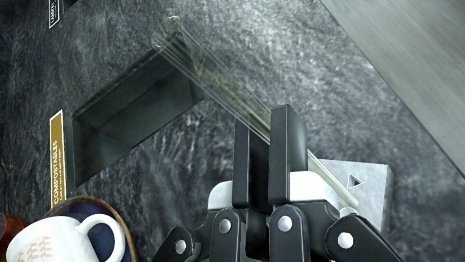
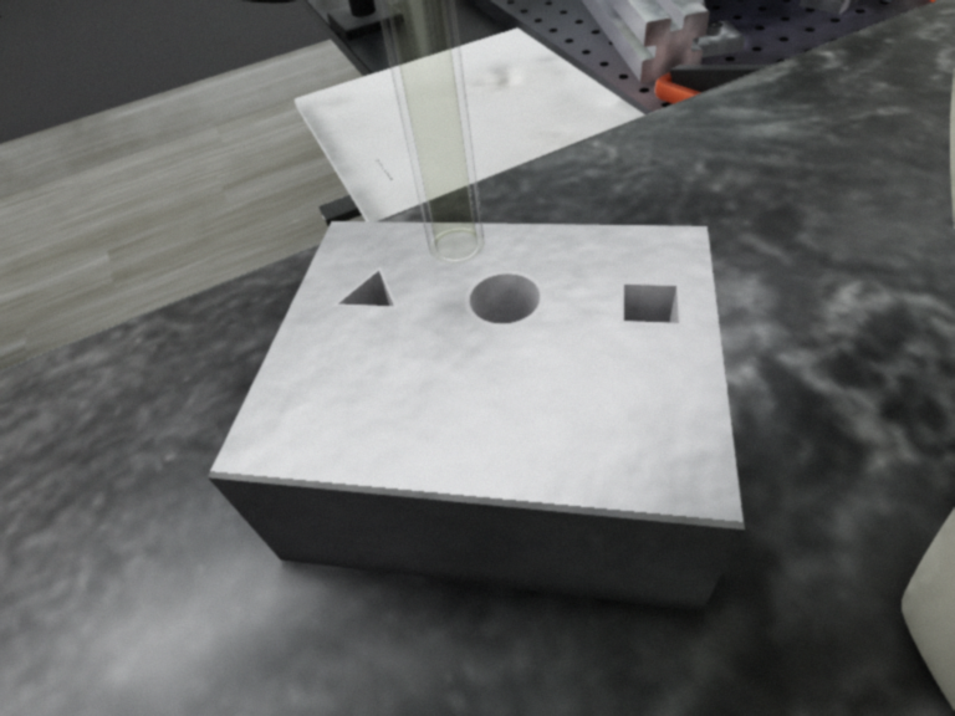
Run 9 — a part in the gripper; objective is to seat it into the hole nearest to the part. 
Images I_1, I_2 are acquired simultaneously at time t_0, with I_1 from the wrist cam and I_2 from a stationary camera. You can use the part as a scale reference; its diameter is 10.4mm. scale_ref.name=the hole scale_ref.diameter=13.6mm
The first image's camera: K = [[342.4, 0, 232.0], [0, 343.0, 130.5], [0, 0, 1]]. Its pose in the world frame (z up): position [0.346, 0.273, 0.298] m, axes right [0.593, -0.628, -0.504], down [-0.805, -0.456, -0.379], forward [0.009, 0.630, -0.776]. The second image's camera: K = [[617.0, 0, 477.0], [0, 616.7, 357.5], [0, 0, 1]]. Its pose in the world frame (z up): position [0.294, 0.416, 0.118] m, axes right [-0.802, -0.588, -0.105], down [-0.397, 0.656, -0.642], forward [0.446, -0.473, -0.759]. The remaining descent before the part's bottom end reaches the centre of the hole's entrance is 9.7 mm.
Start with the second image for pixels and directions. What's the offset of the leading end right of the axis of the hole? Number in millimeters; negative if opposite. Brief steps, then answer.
Leading end at (456, 246), hole at (504, 297)
Gap along the axis ≈ 9.7 mm
Pushed straight in, it lands at (463, 284)
Its miss has a component of 39.2 px left
Scale that way ≈ 5.1 px/mm
Offset = 39.2 / 5.1 = 7.7 mm
Final answer: -7.7
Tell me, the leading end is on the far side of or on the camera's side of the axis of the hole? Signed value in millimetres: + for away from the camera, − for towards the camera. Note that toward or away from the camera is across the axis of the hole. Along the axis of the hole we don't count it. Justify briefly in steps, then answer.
The second image: leading end at (456, 246), hole at (504, 297)
The first image: leading end at (351, 203), hole at (348, 217)
Let g be the gap along the axis, d the offset away from the second image's camera, and s the offset to the right in the second image
s ≈ -7.7 mm
In the second image it looks 10.5 mm out along the axis: 0.72 g + 0.7 d + 0.03 s = 10.5
In the first image it looks 3.8 mm out along the axis: 0.28 g - 0.71 d - 0.65 s = 3.8
Solving: g = 9.6 mm, d = 5.5 mm
Final answer: 5.5
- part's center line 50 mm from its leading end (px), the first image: (332, 185)
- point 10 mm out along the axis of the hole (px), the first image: (344, 214)
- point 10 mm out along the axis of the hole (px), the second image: (500, 258)
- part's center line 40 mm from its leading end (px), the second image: (418, 20)
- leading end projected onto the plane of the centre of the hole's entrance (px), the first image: (354, 206)
